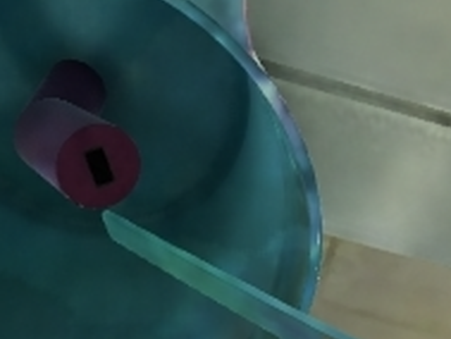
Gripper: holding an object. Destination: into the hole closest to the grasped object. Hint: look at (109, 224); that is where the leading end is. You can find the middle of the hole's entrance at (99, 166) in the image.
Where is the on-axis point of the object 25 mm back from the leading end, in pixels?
(176, 258)
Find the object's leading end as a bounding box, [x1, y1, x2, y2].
[100, 209, 117, 238]
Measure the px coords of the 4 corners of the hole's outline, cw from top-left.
(84, 154), (101, 146), (114, 179), (97, 186)
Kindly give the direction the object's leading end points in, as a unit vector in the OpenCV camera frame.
[-0.53, -0.11, 0.84]
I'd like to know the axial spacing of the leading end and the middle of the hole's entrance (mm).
7.8
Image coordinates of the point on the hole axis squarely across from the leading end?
(112, 175)
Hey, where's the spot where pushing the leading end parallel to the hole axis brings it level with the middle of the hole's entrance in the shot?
(96, 213)
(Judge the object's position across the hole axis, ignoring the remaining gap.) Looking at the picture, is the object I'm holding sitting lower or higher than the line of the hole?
lower
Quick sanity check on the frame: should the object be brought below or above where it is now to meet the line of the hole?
Above
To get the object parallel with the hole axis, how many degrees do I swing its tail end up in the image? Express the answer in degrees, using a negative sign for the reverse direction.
-1
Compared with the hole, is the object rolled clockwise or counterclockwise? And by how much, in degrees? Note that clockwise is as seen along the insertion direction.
1° counterclockwise
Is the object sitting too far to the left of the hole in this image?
Yes
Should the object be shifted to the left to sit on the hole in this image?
No
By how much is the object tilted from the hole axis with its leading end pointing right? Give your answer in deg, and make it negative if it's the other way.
-6
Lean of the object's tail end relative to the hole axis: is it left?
no
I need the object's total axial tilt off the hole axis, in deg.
6
